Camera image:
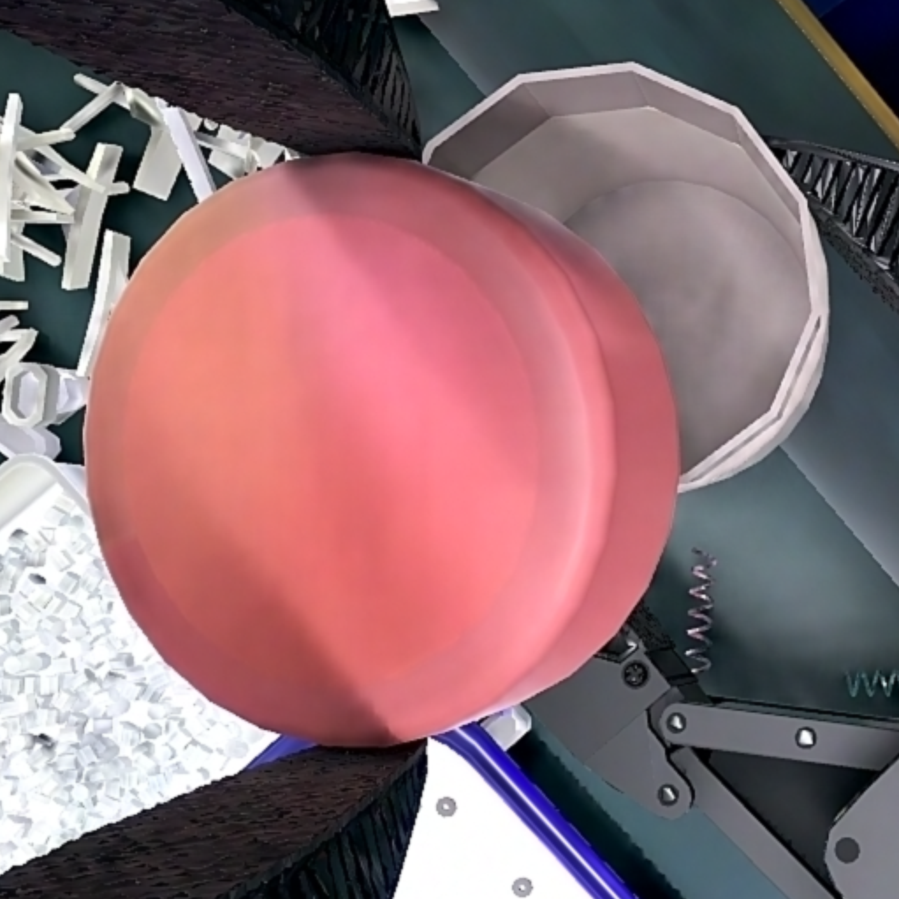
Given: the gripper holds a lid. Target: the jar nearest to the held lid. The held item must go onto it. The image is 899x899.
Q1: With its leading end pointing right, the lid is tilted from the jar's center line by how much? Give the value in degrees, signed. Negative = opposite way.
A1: 16
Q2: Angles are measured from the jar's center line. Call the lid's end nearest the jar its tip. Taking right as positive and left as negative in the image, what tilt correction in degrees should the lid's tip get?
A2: -16°
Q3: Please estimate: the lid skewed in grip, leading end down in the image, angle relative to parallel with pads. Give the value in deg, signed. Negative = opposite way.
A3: 0
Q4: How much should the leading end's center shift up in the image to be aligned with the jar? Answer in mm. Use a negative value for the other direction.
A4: 28
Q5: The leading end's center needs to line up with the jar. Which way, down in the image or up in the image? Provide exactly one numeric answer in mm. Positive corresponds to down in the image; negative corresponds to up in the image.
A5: -28
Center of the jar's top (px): [603, 280]
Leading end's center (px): [436, 451]
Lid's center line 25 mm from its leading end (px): [332, 452]
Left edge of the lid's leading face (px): [209, 451]
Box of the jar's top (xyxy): [385, 65, 816, 494]
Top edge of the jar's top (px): [602, 61]
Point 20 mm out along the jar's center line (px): [582, 263]
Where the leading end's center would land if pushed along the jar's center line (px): [471, 451]
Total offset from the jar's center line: 36 mm
